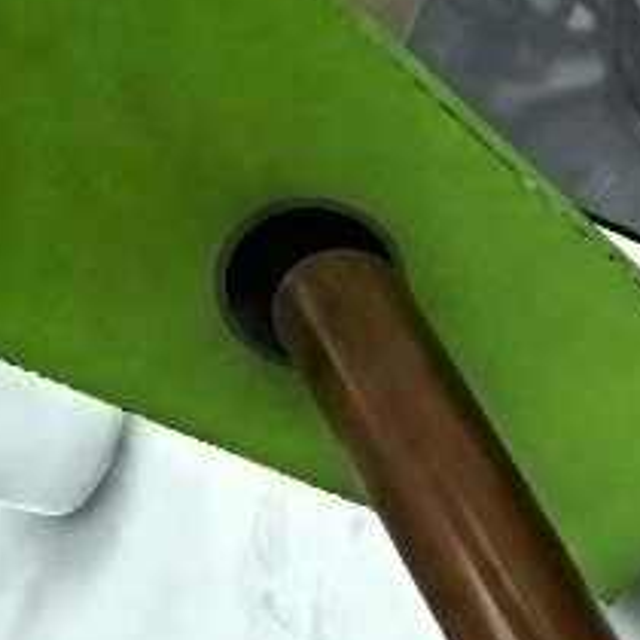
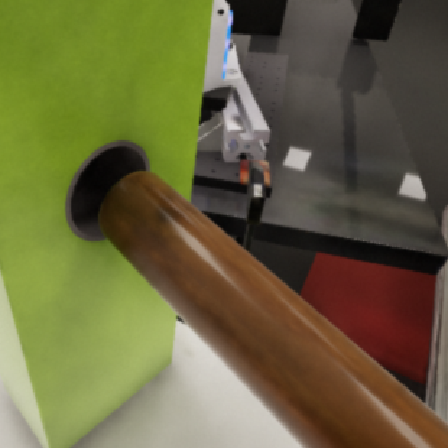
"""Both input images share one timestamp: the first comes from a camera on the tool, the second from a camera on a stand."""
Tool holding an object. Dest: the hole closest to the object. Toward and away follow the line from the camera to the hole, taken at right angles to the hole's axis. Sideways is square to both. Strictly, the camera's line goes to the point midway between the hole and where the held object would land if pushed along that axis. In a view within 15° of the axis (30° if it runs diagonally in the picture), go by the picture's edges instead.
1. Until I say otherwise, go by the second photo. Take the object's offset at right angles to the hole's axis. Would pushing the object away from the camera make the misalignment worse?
Yes
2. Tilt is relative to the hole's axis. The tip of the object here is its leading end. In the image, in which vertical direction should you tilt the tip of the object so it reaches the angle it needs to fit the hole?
Down
